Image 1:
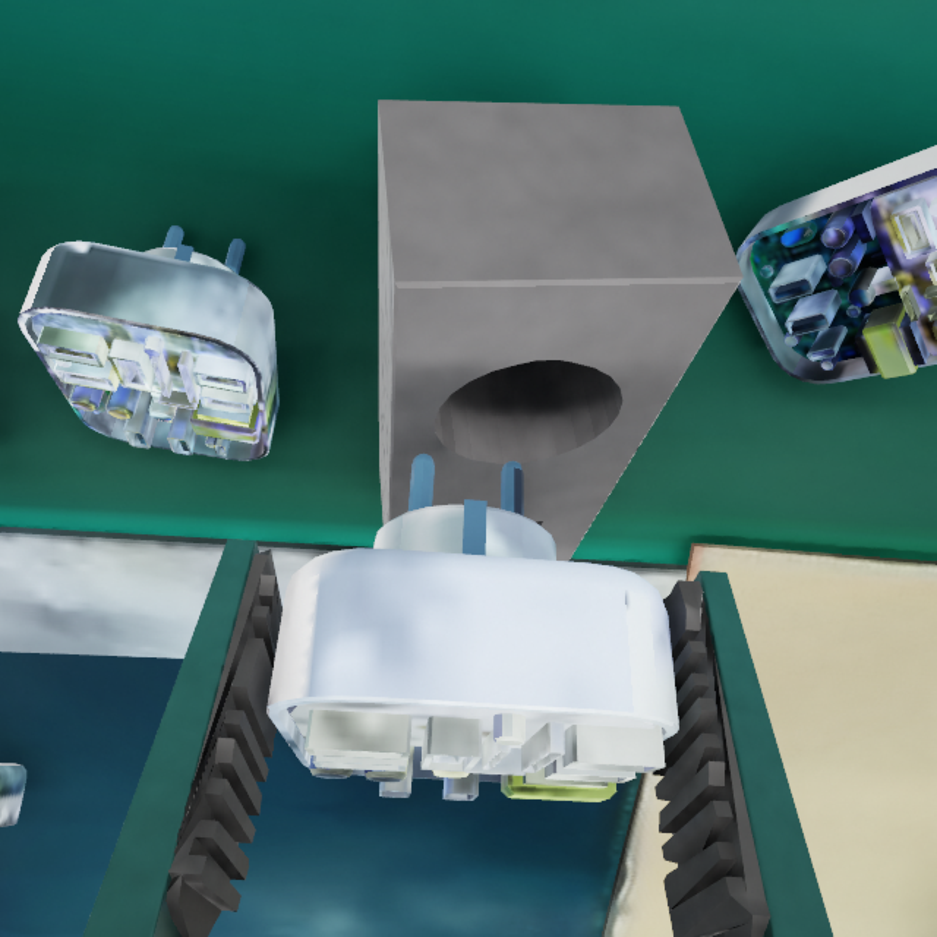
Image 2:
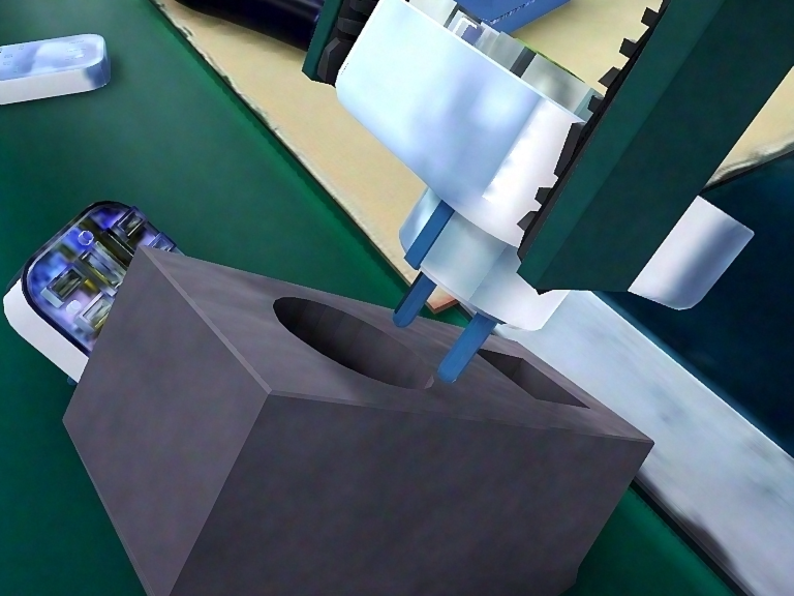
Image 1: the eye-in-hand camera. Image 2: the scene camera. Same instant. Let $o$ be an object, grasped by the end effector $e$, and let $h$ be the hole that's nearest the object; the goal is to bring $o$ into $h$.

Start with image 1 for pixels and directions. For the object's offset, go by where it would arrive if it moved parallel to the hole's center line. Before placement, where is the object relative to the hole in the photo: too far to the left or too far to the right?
It's too far to the left.
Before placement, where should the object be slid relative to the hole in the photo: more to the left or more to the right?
It should be slid more to the right.
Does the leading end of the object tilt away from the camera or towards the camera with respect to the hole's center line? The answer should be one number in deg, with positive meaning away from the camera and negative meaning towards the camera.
2
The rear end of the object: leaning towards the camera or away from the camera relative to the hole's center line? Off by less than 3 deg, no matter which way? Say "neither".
neither
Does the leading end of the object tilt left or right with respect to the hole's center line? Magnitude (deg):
right, 8 deg
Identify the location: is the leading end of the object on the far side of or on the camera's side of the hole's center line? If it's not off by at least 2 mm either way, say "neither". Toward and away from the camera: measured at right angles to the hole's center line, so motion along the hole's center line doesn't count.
far side
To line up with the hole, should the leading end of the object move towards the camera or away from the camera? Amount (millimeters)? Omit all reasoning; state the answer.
towards, 3.3 mm
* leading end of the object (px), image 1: (468, 459)
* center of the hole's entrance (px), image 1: (528, 417)
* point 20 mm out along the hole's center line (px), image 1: (543, 502)
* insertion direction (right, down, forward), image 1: [-0.11, -0.88, 0.46]
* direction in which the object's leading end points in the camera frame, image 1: [0.03, -0.87, 0.49]
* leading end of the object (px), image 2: (419, 351)
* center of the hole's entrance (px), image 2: (354, 341)
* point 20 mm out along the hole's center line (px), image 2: (394, 262)
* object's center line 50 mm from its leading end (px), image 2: (554, 156)
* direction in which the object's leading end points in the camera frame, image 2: [-0.53, 0.79, 0.31]
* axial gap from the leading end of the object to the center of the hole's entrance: 5.9 mm
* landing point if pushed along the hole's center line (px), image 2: (407, 374)
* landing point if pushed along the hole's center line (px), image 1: (465, 435)
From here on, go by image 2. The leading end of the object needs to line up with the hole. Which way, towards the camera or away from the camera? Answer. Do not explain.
away
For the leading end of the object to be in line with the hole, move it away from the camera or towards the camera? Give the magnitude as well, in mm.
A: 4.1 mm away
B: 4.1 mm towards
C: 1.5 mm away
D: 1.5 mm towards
A
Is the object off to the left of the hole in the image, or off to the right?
It's off to the right.
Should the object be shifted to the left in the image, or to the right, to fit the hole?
It should be shifted to the left.
